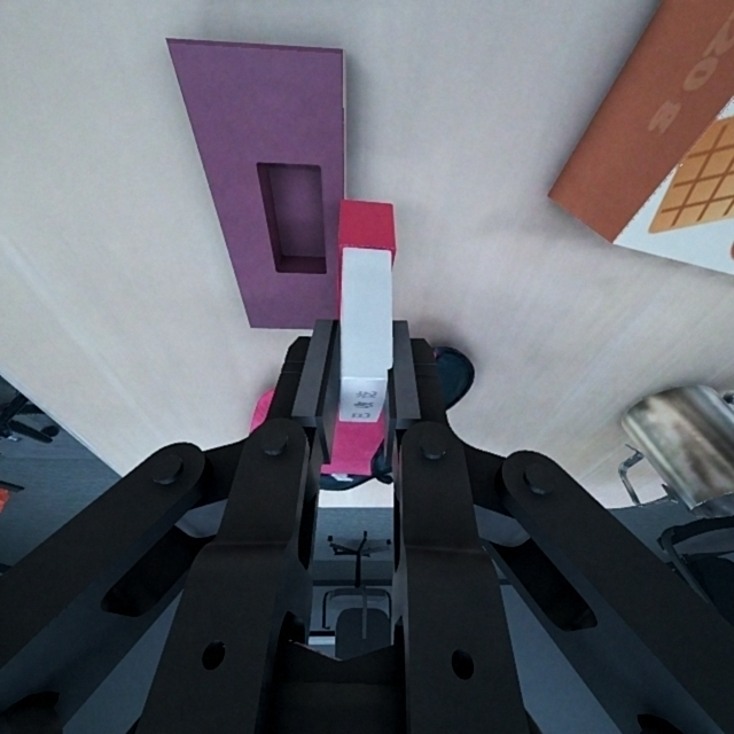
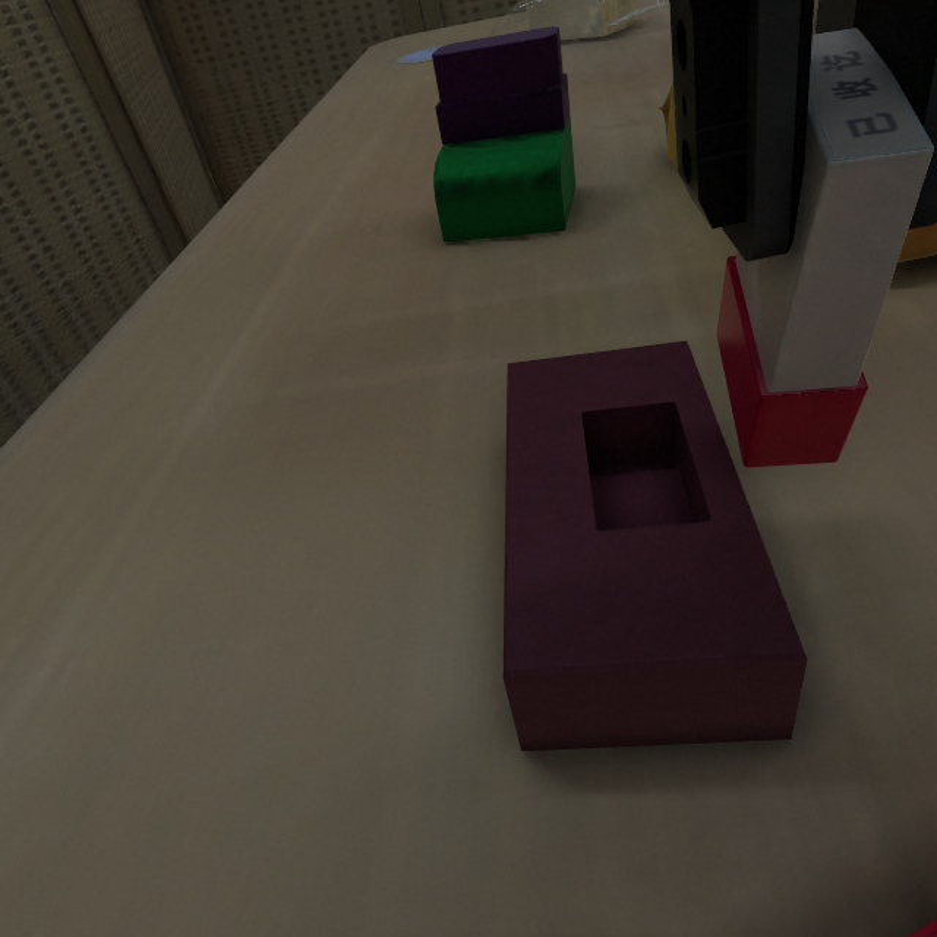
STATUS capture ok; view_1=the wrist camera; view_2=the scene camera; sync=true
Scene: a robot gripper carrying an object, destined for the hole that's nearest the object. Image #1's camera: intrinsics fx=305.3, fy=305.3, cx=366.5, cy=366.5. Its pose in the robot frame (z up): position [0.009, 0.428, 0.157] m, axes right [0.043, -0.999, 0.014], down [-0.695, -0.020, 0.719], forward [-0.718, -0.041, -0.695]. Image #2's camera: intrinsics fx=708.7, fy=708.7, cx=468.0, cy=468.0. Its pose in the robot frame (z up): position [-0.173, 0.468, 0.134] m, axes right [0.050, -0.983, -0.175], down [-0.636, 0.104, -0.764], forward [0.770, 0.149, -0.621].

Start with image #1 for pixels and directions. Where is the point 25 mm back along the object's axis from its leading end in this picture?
[362, 297]

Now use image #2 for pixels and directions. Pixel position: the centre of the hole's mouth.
[639, 460]

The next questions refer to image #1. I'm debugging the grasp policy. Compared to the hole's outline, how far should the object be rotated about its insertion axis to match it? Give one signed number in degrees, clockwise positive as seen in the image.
-3°

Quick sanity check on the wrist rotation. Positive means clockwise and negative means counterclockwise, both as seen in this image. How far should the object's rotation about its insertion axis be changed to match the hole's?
-3°

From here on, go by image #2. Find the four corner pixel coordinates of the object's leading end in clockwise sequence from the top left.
[715, 332], [797, 324], [839, 463], [743, 468]

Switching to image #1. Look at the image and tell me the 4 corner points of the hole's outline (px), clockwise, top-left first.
[255, 162], [320, 165], [326, 274], [276, 272]

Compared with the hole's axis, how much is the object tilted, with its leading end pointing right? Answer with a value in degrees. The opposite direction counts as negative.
-3

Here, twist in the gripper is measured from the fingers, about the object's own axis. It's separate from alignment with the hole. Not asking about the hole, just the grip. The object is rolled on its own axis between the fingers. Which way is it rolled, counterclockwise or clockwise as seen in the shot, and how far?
Clockwise, 6°

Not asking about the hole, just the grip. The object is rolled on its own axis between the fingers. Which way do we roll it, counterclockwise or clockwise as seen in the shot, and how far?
Counterclockwise, 6°

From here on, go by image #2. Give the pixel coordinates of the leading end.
[772, 392]

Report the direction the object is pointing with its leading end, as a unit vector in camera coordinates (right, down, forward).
[0.18, 0.56, 0.81]

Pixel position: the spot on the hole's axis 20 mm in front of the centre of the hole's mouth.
[636, 388]

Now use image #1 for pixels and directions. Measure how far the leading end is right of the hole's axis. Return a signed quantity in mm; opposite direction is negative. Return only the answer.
+27.5

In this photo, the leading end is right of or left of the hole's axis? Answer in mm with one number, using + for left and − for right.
-27.5

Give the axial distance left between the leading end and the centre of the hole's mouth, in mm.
15.8

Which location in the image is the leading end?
[362, 247]

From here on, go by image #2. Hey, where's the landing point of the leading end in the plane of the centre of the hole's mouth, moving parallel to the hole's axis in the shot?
[765, 450]

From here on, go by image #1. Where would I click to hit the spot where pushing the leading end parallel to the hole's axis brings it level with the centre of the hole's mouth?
[362, 230]

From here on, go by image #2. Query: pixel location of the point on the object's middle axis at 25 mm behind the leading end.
[794, 303]

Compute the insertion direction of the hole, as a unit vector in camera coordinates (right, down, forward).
[0.18, 0.76, 0.62]

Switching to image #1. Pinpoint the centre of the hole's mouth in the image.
[295, 225]

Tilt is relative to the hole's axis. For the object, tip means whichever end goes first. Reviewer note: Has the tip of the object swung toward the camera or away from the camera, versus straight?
The tip has swung 15° toward the camera.

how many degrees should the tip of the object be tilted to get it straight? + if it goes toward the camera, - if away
-15°

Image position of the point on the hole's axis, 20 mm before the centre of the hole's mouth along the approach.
[287, 246]
